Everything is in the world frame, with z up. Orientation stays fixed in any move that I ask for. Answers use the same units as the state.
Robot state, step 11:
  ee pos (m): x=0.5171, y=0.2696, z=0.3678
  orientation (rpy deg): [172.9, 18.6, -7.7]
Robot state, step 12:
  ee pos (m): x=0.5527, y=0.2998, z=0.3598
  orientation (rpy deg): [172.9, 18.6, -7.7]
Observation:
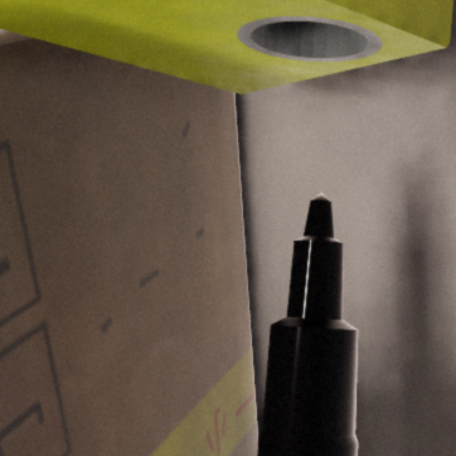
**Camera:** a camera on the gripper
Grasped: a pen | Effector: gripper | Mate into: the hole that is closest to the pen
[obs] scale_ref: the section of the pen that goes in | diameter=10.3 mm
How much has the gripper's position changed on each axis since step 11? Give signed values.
x=0.0356, y=0.0302, z=-0.0080
